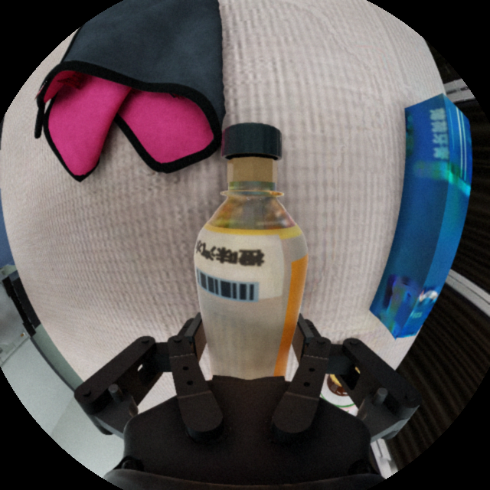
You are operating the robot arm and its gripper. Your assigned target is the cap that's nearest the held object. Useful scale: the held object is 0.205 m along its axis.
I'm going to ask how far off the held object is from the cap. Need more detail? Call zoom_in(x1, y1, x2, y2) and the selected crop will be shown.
zoom_in(130, 60, 360, 290)
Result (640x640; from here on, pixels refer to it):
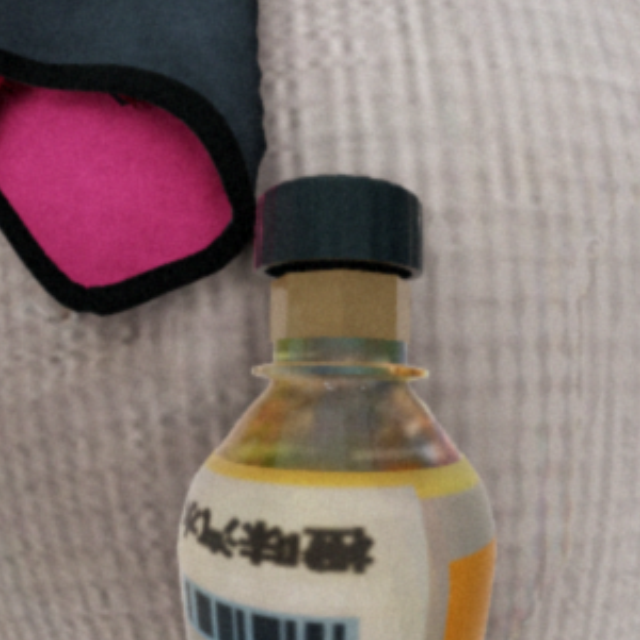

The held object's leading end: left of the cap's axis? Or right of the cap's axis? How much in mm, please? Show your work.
Leading end at x=340, y=282, cap at x=338, y=272
Gap along the axis ≈ 1.9 mm
Pushed straight in, it lands at x=340, y=272
Its miss has a component of 2.0 px right
Scale that way ≈ 5.35 px/mm
Offset = 2.0 / 5.35 = 0.4 mm
Answer: 0.4 mm right

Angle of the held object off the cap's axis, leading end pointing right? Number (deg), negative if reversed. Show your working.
Leading end at x=340, y=282
50 mm back along its center line: x=337, y=538
If it were straight, that would be at x=336, y=535
The difference has a component of 1.3 px right
At about 4.97 px/mm, that's 1.3 / 4.97 = 0.3 mm
Its tail end leans asin(0.3 / 50) = 0° that way
Answer: 0

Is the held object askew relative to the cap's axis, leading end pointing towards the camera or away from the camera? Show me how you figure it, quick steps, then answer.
Leading end at x=340, y=282
50 mm back along its center line: x=337, y=538
If it were straight, that would be at x=336, y=535
The difference has a component of 3.1 px towards the camera
At about 1.68 px/mm, that's 3.1 / 1.68 = 1.8 mm
Its tail end leans asin(1.8 / 50) = 2° that way, so its leading end points away from the camera
Answer: Away

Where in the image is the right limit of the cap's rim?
x=412, y=275
